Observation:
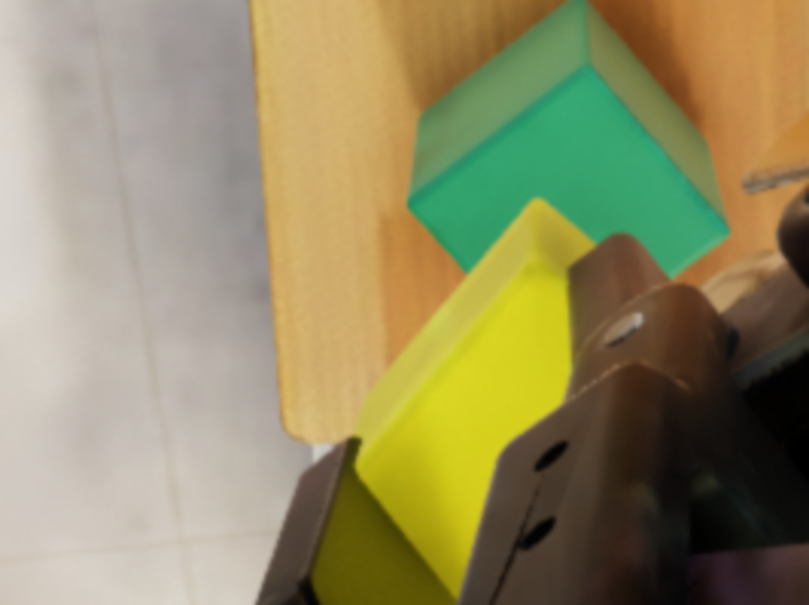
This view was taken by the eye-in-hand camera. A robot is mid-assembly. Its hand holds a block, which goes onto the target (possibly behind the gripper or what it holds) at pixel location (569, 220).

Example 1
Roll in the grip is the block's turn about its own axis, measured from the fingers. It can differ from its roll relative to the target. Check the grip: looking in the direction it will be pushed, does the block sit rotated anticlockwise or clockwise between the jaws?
It sits rotated anticlockwise between the jaws.

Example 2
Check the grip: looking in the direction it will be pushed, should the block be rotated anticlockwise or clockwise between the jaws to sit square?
It should be rotated clockwise between the jaws.

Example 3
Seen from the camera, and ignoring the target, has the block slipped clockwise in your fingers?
No

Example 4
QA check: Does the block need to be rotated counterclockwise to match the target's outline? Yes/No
No

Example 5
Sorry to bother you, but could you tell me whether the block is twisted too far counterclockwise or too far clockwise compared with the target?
Counterclockwise

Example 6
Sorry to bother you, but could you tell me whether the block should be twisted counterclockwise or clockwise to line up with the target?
Clockwise

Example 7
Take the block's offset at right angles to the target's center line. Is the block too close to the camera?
No.

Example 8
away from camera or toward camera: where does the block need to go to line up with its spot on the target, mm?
toward camera, 4 mm

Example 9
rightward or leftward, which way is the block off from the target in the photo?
leftward

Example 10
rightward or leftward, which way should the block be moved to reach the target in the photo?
rightward

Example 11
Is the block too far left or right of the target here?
left

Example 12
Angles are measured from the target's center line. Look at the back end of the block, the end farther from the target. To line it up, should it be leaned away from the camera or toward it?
Away

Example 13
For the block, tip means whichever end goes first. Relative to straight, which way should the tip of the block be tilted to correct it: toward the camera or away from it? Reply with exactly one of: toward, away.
toward

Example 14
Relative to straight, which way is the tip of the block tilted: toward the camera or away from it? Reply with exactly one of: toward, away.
away
